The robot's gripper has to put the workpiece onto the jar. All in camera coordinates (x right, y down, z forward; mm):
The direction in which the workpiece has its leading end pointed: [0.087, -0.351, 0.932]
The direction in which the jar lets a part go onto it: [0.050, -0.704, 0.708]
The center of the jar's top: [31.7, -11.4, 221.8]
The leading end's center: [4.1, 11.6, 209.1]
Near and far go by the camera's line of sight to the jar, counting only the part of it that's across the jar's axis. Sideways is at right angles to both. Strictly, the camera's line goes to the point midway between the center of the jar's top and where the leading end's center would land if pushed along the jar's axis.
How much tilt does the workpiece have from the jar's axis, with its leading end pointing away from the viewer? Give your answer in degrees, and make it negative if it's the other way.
24
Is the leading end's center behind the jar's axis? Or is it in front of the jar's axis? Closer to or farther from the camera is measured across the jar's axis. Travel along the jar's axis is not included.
behind
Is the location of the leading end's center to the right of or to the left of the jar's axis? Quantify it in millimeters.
27 mm left
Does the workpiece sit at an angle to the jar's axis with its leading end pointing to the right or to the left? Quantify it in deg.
1° right
